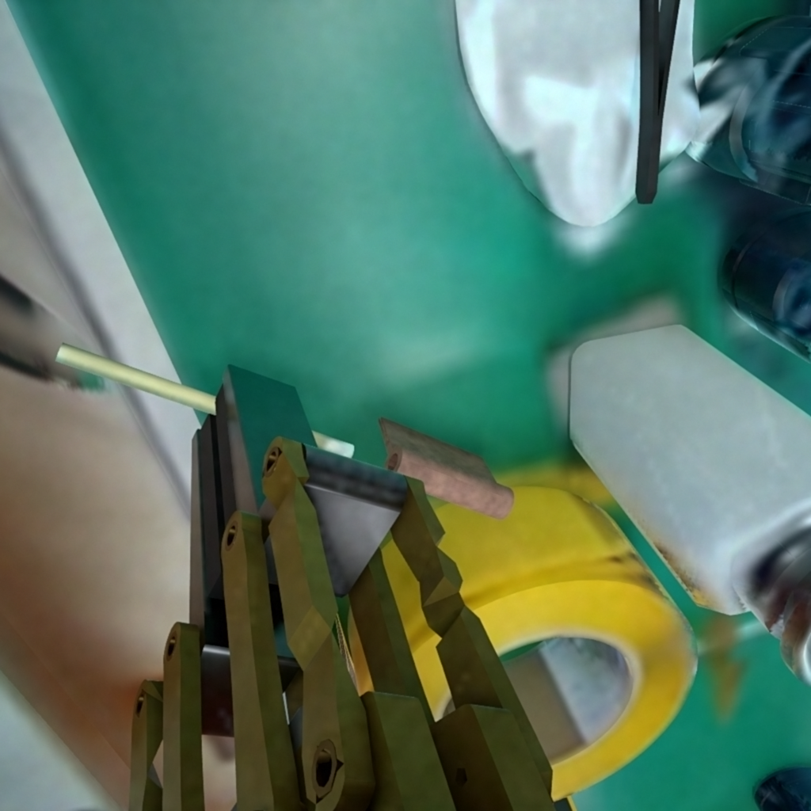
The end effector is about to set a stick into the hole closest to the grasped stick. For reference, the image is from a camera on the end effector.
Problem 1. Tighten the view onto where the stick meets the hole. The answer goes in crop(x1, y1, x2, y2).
crop(290, 390, 430, 530)
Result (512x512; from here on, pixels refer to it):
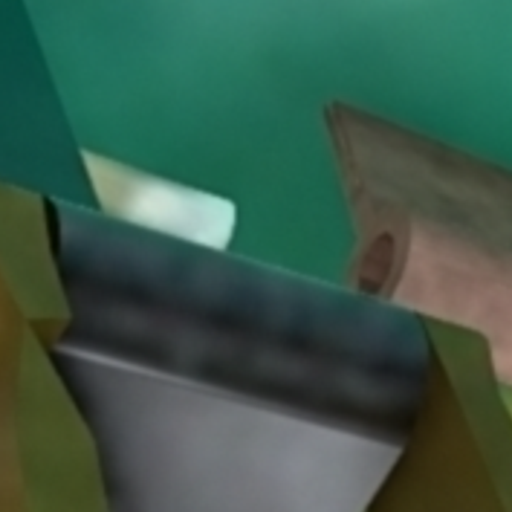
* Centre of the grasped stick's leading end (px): [220, 231]
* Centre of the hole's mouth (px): [376, 265]
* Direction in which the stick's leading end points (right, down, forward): [0.85, 0.33, 0.41]
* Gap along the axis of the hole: 1.41 cm
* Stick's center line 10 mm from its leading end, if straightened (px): [118, 193]
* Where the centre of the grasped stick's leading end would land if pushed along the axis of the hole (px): [357, 281]
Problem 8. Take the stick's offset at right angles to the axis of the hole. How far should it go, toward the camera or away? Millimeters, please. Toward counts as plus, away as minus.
+2.6 mm
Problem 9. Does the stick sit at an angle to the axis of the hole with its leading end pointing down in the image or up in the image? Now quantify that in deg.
1° up
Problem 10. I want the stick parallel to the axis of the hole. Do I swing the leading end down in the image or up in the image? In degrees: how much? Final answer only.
1° down
